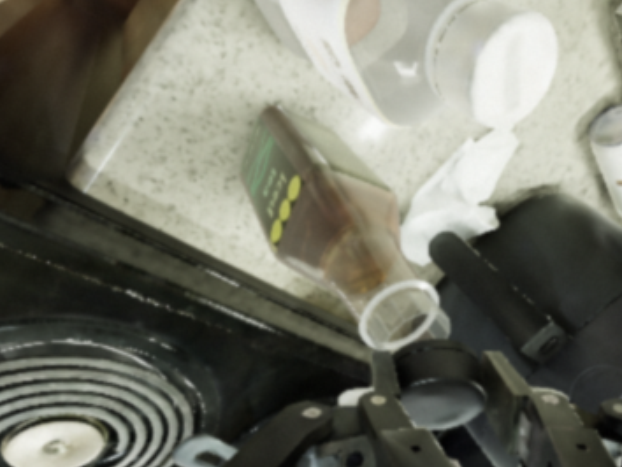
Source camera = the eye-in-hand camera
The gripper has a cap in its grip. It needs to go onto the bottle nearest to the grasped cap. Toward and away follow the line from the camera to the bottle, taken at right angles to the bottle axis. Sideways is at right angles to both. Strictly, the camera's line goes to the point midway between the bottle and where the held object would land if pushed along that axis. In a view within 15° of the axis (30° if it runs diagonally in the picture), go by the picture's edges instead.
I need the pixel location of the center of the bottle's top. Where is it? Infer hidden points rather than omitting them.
x=417, y=341
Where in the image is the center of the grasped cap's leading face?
x=431, y=367
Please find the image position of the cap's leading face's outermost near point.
x=414, y=340
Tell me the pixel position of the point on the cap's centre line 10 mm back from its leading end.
x=434, y=388
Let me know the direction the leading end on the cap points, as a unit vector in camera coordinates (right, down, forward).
[-0.05, -0.70, 0.71]
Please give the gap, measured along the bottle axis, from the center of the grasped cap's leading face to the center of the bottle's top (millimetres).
13.1
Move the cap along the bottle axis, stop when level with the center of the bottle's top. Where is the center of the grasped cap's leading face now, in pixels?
x=416, y=345
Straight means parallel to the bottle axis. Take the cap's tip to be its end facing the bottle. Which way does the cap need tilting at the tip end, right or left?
Left
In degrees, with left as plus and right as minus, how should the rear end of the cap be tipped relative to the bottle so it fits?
-21°
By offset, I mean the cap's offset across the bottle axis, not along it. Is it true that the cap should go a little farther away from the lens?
No
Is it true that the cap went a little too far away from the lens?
Yes
